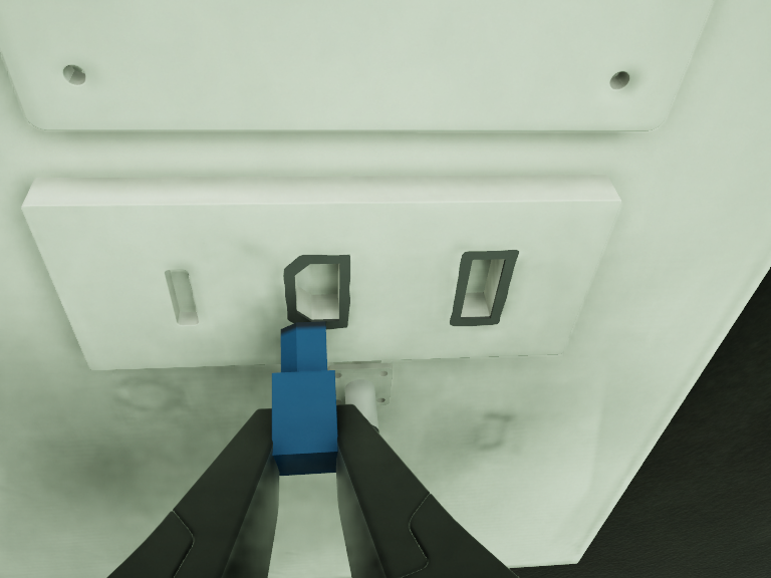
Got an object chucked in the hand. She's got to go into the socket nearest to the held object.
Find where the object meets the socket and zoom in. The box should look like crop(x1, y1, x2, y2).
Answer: crop(130, 160, 410, 440)
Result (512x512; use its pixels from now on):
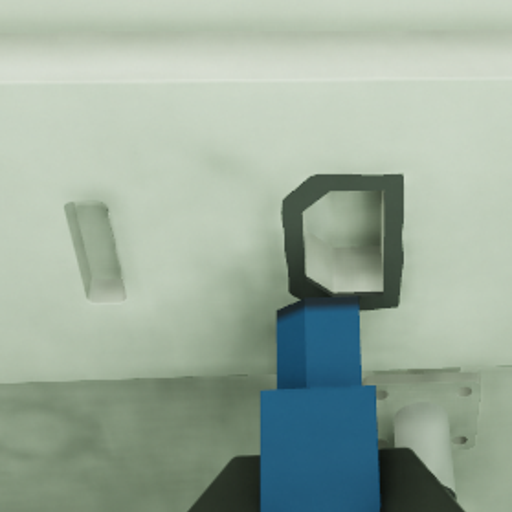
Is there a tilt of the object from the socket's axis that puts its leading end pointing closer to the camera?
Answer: Yes
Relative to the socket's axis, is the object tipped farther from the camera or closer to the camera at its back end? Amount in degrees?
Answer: Farther, 19°
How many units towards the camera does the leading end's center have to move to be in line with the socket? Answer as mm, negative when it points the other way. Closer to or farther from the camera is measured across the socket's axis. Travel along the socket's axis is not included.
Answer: -0.3
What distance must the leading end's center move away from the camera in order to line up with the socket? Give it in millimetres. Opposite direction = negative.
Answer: 0.3
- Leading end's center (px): [319, 327]
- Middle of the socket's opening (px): [344, 246]
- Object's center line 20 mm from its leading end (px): [323, 505]
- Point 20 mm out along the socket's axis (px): [347, 378]
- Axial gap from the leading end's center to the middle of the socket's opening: 12.9 mm
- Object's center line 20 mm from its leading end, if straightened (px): [319, 479]
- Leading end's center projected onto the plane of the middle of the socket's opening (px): [319, 244]
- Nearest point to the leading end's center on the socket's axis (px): [346, 328]
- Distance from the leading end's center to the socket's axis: 3.0 mm
